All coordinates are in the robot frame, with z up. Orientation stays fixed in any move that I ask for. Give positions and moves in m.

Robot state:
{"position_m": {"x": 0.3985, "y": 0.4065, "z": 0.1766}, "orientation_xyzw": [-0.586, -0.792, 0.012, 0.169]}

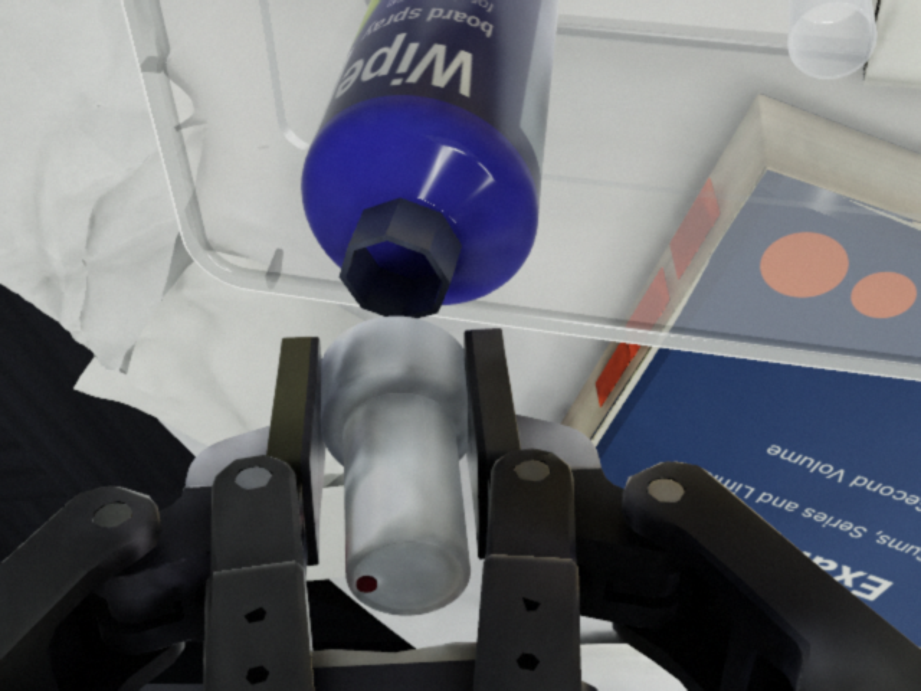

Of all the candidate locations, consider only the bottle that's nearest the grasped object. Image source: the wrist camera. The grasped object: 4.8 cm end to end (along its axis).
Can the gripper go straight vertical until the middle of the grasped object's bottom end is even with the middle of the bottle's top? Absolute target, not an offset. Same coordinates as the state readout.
{"x": 0.3985, "y": 0.4065, "z": 0.1542}
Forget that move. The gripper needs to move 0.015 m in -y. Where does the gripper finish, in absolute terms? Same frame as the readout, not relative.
{"x": 0.3985, "y": 0.3915, "z": 0.1766}
